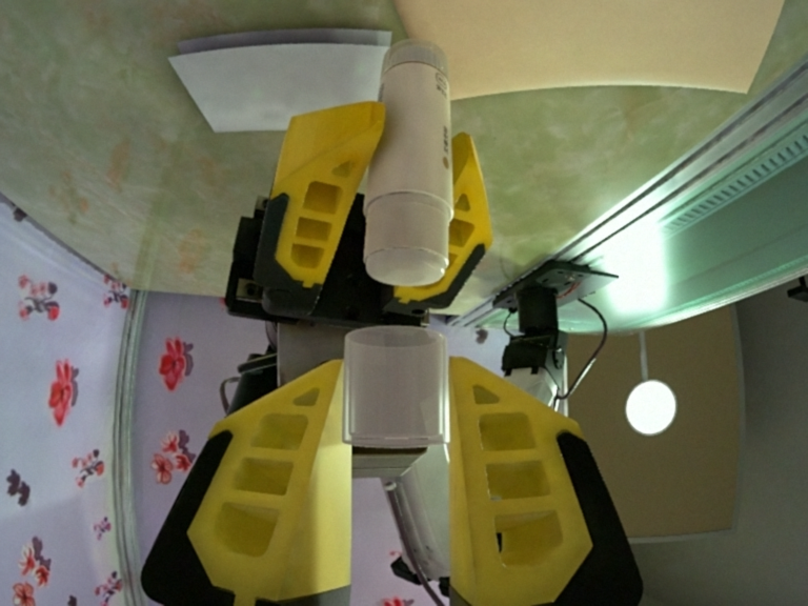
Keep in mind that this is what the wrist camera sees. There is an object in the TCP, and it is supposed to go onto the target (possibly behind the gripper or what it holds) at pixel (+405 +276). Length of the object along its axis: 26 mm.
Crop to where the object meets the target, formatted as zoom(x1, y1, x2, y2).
zoom(220, 160, 550, 490)
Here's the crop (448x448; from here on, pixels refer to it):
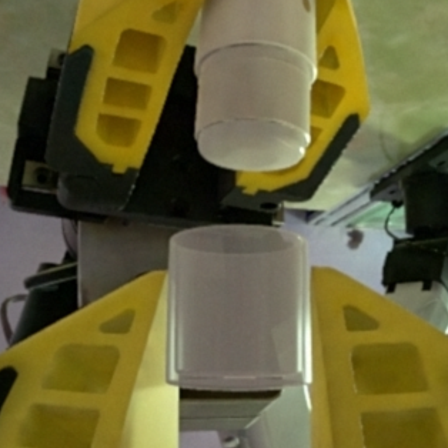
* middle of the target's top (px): [252, 158]
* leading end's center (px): [238, 241]
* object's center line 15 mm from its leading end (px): [238, 322]
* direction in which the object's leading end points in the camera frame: [0.00, -0.95, 0.31]
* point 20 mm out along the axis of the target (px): [249, 261]
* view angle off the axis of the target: 70°
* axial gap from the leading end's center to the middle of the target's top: 16.2 mm
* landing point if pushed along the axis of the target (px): [241, 158]
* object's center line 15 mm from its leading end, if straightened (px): [236, 322]

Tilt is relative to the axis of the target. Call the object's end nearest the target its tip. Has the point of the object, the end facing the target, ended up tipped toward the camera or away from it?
Away from it

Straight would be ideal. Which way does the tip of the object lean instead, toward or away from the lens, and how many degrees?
Away from the lens, 2°

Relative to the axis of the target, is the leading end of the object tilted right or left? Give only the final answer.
left

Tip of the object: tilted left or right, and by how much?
Left by 2°

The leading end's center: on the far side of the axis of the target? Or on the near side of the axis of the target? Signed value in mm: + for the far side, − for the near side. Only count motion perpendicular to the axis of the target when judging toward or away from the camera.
0.2
